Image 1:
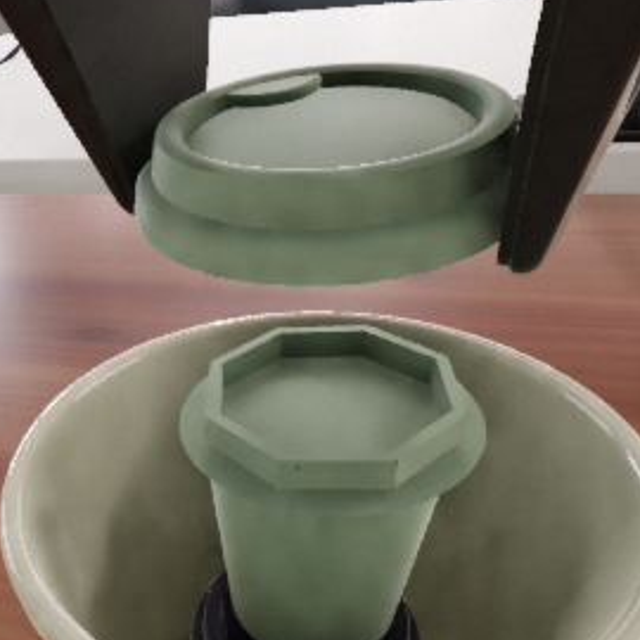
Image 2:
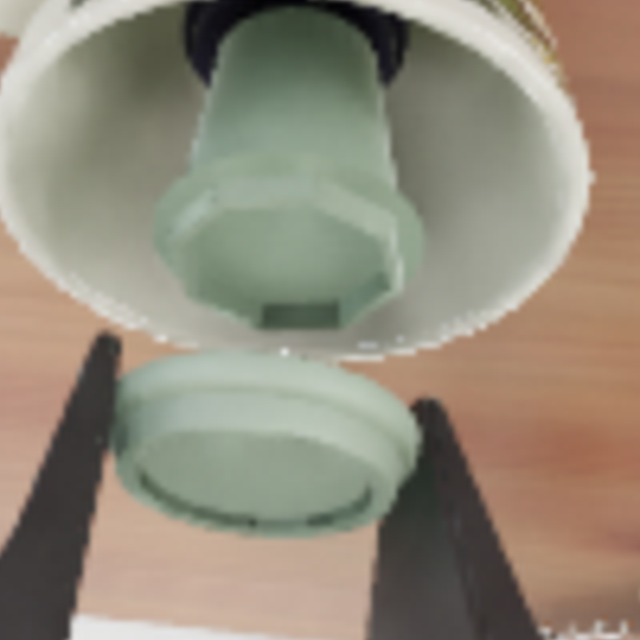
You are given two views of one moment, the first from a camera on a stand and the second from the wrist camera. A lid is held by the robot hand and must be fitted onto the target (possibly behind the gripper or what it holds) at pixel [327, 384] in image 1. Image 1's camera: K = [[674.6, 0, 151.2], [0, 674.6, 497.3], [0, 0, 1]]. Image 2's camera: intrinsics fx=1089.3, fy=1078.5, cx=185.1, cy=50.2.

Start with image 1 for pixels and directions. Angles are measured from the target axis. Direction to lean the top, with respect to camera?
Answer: Away from the camera.
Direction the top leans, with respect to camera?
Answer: Toward the camera.
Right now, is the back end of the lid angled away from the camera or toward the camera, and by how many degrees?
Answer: Toward the camera, 4 degrees
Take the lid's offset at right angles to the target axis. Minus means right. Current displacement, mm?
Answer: 2 mm
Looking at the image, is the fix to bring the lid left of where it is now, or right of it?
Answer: The fix is to bring it right.
